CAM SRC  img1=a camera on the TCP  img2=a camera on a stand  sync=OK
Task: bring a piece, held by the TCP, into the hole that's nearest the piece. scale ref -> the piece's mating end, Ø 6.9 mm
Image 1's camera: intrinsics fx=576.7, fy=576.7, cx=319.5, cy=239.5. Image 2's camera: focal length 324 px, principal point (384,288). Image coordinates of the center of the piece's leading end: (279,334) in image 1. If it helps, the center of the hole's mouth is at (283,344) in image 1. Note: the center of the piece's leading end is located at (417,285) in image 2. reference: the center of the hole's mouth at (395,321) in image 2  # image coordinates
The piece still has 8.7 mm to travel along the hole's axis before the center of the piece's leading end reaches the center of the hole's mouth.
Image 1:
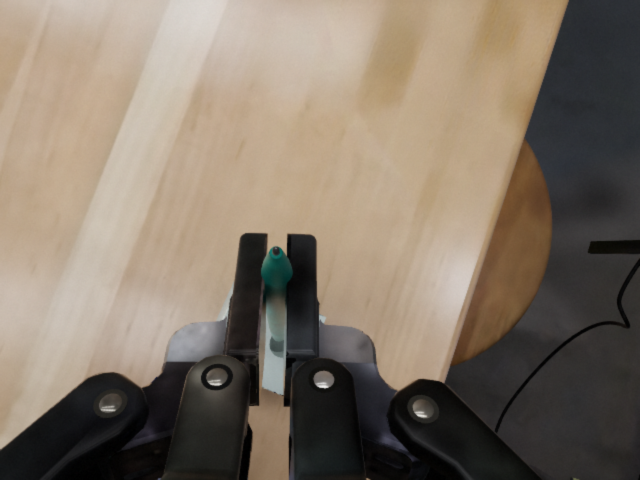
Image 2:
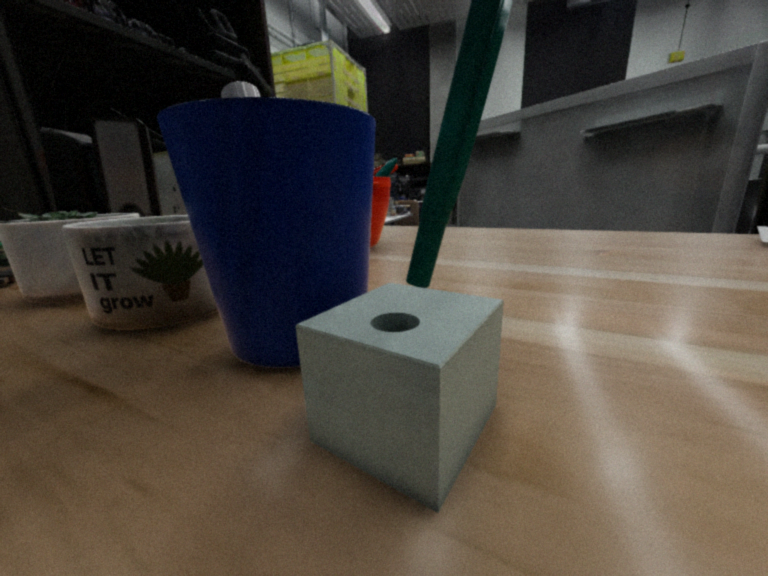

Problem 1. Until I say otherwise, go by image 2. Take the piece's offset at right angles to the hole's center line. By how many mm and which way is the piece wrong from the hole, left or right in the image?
6 mm right
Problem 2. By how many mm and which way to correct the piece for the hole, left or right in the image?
6 mm left
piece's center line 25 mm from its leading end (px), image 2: (443,182)
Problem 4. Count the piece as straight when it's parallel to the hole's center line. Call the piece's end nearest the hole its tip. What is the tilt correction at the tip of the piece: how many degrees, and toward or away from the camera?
6° away from the camera
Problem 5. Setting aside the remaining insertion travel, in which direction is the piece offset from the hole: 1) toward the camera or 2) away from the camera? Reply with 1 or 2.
2
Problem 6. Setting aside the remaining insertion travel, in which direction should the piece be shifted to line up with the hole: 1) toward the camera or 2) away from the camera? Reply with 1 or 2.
1
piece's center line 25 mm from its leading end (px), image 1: (278,327)
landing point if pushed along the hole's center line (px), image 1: (276,332)
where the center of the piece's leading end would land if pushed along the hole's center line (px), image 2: (417,317)
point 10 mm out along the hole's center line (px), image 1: (286,347)
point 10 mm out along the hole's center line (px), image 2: (393,283)
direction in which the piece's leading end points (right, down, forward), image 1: [-0.06, 0.28, 0.96]
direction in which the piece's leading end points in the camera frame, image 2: [-0.23, 0.95, 0.21]
